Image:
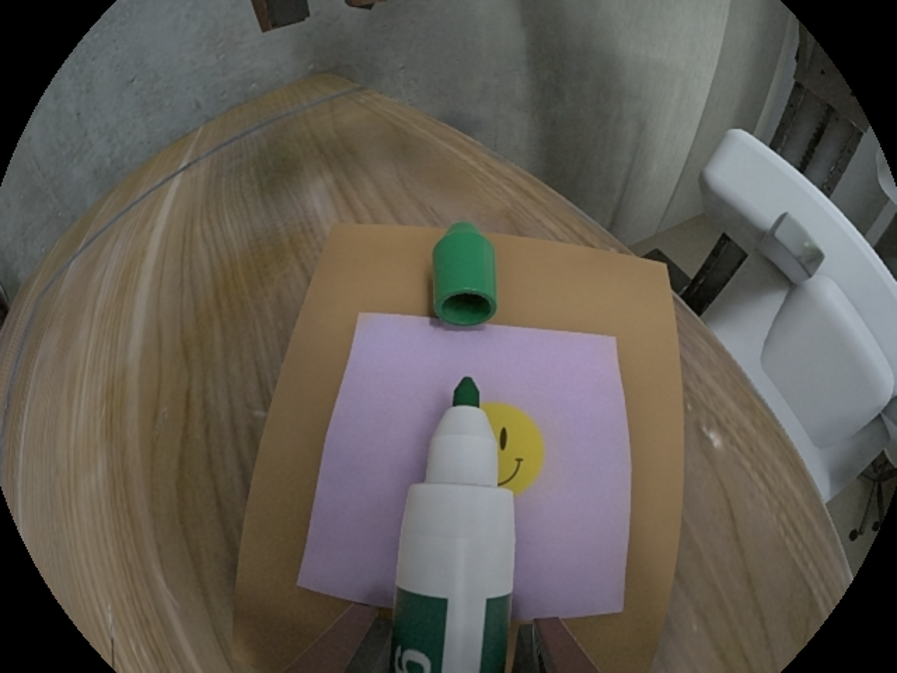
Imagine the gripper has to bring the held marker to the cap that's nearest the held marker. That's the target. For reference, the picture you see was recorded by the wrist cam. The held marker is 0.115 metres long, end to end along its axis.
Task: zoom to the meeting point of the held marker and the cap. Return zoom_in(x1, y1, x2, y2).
zoom_in(240, 110, 720, 590)
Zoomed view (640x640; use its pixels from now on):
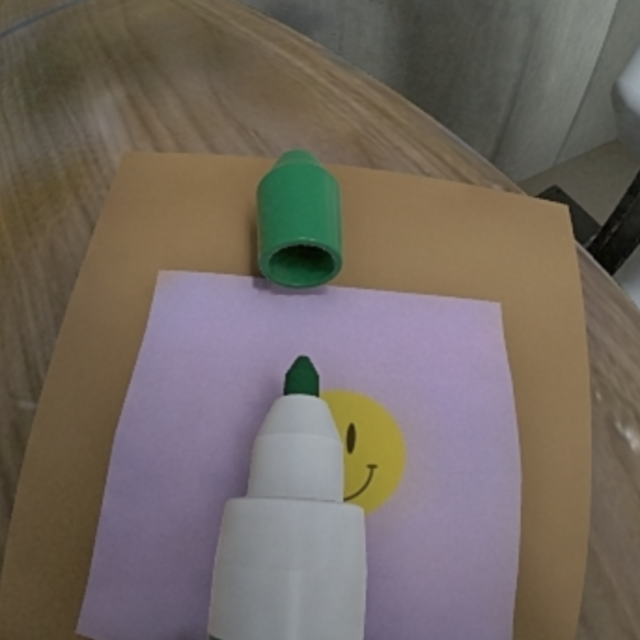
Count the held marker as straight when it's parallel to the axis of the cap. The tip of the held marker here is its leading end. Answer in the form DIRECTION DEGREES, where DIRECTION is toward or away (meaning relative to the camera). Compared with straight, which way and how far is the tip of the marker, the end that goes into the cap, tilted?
away 3
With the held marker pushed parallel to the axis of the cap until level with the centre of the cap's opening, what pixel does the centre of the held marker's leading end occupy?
(299, 235)
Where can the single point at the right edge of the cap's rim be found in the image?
(334, 265)
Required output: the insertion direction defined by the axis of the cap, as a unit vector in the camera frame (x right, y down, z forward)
[0.00, -0.85, 0.52]
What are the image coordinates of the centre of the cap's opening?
(301, 266)
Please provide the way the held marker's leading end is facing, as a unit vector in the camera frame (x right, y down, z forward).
[0.07, -0.83, 0.56]
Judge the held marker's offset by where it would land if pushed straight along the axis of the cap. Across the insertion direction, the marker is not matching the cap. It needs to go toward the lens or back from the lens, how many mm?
Back from the lens, 9 mm.
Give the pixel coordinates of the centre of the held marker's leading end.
(303, 357)
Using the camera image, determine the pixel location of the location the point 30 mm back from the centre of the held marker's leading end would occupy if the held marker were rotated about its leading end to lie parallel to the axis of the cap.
(306, 576)
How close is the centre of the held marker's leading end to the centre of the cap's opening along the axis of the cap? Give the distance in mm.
22 mm
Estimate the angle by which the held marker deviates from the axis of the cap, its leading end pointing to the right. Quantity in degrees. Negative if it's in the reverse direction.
4
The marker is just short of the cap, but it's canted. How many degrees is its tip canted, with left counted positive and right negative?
-4°
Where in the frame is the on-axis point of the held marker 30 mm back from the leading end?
(289, 577)
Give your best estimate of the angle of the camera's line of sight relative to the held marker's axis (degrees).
63°
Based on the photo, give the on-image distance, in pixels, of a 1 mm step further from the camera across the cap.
3.2
